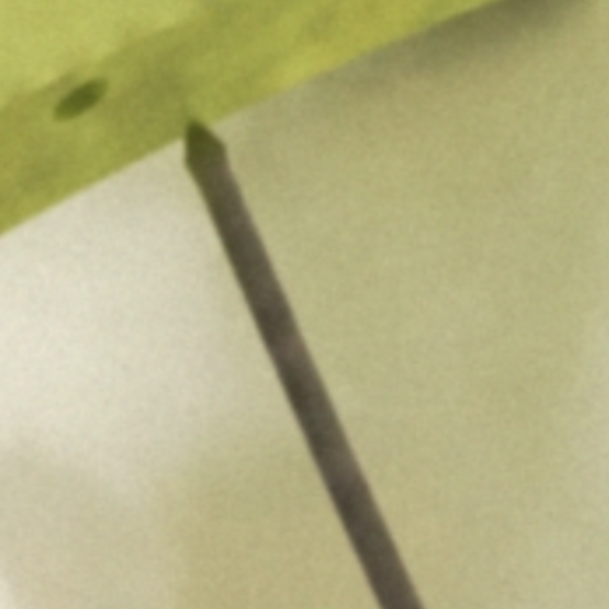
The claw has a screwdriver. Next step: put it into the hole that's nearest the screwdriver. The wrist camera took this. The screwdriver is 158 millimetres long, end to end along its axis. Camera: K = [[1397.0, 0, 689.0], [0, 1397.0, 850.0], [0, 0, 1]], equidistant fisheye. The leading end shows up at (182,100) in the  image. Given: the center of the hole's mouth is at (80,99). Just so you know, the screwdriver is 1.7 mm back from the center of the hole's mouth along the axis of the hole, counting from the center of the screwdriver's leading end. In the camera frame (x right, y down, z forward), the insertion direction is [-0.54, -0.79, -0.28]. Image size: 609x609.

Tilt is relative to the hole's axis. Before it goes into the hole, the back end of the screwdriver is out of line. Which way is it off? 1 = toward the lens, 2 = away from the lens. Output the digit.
1
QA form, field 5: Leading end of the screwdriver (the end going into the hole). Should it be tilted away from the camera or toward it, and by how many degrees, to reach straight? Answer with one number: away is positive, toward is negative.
-7.9°
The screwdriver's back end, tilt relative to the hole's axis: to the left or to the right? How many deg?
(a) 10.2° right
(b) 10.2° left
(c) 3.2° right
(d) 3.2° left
b
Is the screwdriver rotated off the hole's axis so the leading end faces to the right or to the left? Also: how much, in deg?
right, 10.2°
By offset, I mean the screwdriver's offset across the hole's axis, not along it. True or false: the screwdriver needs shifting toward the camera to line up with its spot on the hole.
True
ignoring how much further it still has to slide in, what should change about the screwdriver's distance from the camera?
make it closer
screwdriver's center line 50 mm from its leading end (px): (377,554)
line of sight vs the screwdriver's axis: 61.4°
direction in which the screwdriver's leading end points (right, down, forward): [-0.41, -0.90, -0.14]
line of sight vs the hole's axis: 66.7°
